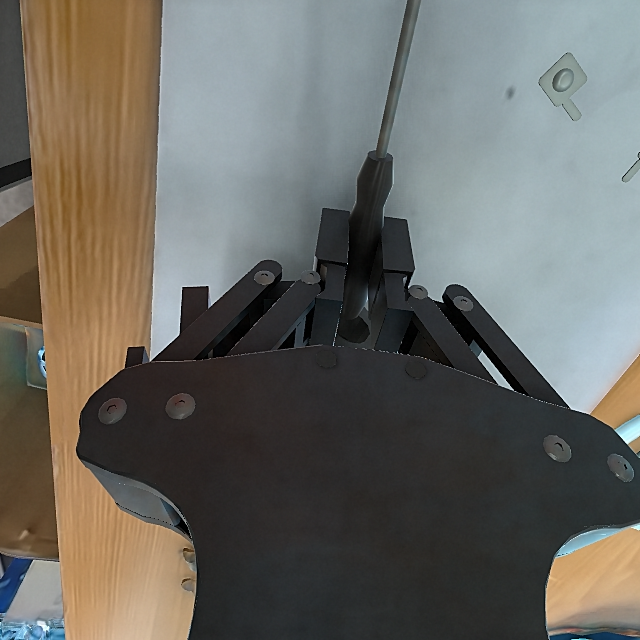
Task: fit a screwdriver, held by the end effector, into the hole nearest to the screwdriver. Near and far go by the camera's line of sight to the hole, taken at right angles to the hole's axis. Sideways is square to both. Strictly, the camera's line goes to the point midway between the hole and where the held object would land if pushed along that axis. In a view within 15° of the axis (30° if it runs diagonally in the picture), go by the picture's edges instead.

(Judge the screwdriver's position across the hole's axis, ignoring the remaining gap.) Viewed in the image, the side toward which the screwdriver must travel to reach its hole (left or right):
Right

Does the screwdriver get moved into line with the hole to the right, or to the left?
right

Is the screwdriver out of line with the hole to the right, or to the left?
left

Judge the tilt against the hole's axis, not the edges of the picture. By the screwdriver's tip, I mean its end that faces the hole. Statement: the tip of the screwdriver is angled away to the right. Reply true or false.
true

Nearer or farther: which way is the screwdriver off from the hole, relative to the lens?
Farther

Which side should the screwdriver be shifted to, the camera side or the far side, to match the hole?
The camera side, 3 mm.

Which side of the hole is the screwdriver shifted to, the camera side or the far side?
The far side, 3 mm.
